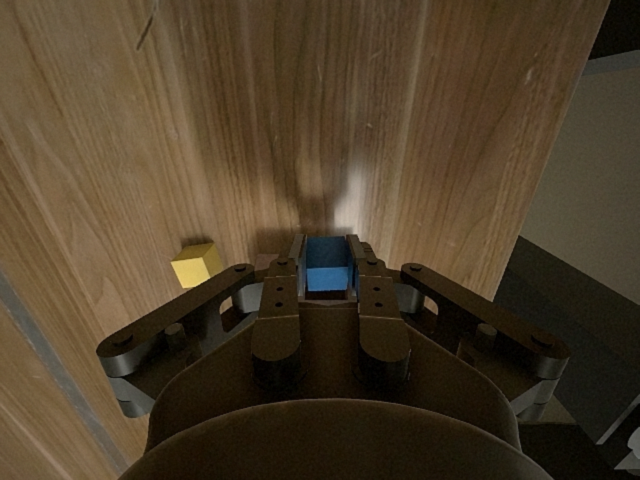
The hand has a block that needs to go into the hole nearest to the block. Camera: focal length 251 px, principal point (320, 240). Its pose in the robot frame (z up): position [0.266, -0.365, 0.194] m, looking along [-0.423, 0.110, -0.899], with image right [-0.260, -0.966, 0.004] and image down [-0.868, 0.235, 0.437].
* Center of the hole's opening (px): (325, 280)
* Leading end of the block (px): (326, 274)
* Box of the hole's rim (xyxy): [303, 263, 348, 300]
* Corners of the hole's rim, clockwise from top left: (304, 263), (345, 263), (348, 300), (303, 300)
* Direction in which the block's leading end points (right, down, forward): [0.01, 0.67, 0.74]
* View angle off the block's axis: 34°
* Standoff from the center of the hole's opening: 3.0 mm
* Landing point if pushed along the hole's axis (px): (326, 276)
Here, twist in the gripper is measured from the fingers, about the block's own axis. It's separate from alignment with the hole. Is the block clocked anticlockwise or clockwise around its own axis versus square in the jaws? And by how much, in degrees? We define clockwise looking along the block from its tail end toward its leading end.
Anticlockwise, 3°
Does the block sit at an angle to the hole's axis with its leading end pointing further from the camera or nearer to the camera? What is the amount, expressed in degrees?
Nearer, 1°
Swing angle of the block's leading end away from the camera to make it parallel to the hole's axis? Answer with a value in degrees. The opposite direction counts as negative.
1
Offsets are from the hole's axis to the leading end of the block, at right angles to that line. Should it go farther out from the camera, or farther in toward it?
Farther in toward the camera, 3.1 mm.
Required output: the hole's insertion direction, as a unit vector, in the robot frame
[-0.89, 0.24, -0.40]
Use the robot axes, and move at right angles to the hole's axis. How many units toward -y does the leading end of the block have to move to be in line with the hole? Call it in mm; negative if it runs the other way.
-1.1
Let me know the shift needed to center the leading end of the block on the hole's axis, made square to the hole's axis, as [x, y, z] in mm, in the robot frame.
[-1.0, 1.1, 2.8]
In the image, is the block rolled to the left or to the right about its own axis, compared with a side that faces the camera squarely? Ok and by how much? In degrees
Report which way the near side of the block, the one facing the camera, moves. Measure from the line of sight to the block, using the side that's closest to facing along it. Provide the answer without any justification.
Right, 4°
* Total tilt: 2°
